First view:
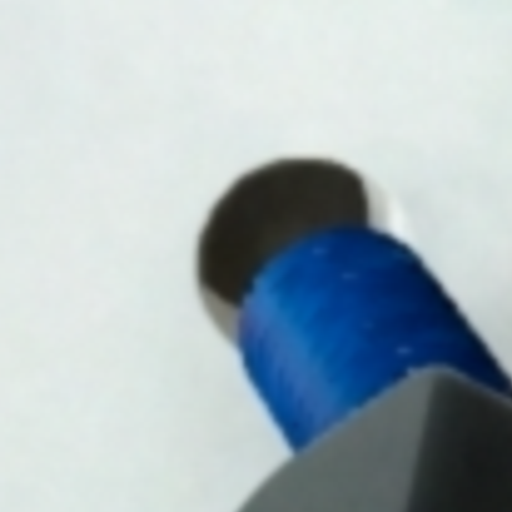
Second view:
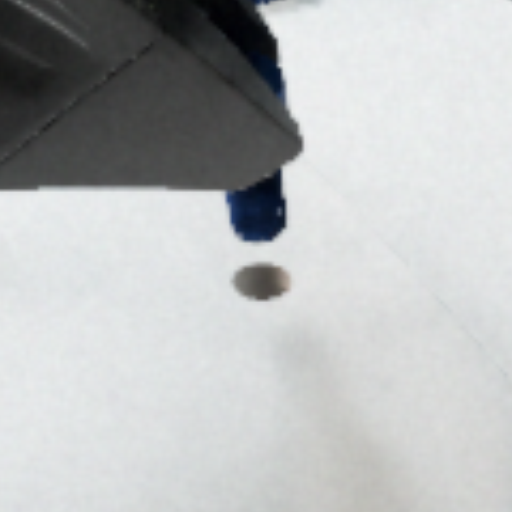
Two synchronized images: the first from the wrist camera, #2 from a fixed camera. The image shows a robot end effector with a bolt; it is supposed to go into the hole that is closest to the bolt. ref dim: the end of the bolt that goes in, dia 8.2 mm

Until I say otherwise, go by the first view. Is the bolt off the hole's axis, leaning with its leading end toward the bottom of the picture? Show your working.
Leading end at (332, 316)
10 mm back along its center line: (409, 432)
If it were straight, that would be at (364, 362)
The difference has a component of 74.0 px toward the bottom of the picture
At about 27.14 px/mm, that's 74.0 / 27.14 = 2.7 mm
Its rear end leans asin(2.7 / 10) = 16° that way, so its leading end points toward the top of the picture
=> No

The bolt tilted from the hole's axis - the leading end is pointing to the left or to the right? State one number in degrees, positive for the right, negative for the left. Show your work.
Leading end at (332, 316)
10 mm back along its center line: (409, 432)
If it were straight, that would be at (364, 362)
The difference has a component of 47.9 px to the right
At about 27.44 px/mm, that's 47.9 / 27.44 = 1.7 mm
Its rear end leans asin(1.7 / 10) = 10° that way, so its leading end points to the left
=> -10
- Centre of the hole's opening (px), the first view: (305, 263)
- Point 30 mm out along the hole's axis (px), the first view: (399, 398)
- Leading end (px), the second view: (259, 221)
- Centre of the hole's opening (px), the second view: (262, 280)
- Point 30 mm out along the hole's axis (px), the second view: (260, 104)
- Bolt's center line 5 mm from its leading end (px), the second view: (255, 200)
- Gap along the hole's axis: 11.0 mm
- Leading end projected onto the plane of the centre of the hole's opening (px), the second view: (260, 281)
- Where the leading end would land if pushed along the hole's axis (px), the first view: (303, 273)
